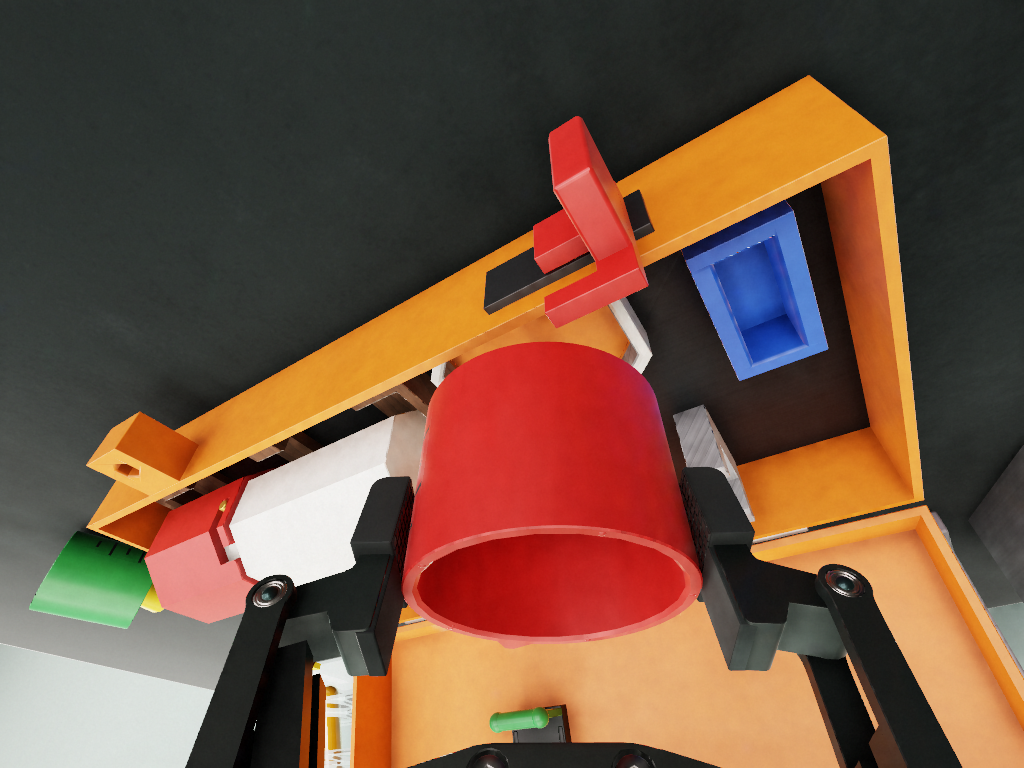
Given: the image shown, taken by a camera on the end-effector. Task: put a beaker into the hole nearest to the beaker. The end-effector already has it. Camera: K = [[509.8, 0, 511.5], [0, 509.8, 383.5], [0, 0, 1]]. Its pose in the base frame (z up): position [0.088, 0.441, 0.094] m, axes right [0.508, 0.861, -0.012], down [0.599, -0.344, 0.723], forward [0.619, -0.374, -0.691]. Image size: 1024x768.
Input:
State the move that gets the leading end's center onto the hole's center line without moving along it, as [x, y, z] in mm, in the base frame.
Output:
[14.5, -7.9, 0.0]
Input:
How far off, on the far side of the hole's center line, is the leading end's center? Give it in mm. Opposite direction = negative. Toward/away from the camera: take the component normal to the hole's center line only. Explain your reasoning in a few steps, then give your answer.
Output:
Leading end at x=541, y=425, hole at x=538, y=368
Gap along the axis ≈ 36.5 mm
Pushed straight in, it lands at x=538, y=329
Its miss has a component of 39.7 px towards the camera
Scale that way ≈ 2.4 px/mm
Offset = 39.7 / 2.4 = 16.5 mm
=> -16.5
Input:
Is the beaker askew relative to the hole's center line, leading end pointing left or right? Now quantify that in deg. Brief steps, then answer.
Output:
Leading end at x=541, y=425
30 mm back along its center line: x=547, y=539
If it were straight, that would be at x=546, y=538
The difference has a component of 1.3 px right
At about 4.87 px/mm, that's 1.3 / 4.87 = 0.3 mm
Its back end leans asin(0.3 / 30) = 1° that way, so its leading end points left
=> Left, 1°
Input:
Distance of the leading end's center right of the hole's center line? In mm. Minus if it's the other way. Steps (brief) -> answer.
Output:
Leading end at x=541, y=425, hole at x=538, y=368
Gap along the axis ≈ 36.5 mm
Pushed straight in, it lands at x=538, y=329
Its miss has a component of 1.5 px right
Scale that way ≈ 3.26 px/mm
Offset = 1.5 / 3.26 = 0.5 mm
=> 0.5
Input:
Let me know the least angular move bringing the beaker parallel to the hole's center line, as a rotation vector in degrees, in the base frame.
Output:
[0, -1, 0]
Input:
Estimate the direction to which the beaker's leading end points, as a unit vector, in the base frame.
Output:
[-0.01, -0.01, -1.00]
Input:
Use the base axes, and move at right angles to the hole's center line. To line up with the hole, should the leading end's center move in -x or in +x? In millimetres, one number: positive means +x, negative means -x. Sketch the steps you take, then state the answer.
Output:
Move right ≈ -0.5 mm, along [0.45, 0.89, 0.00]
Move away from the camera ≈ 16.5 mm, along [0.89, -0.45, 0.00]
x: -0.5 × 0.45 + 16.5 × 0.89 = 14.5 mm
=> 14.5
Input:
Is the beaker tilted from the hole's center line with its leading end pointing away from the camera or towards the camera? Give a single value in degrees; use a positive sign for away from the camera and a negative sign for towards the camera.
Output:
0
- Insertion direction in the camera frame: [0.01, -0.72, 0.69]
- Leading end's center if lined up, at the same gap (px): x=541, y=463
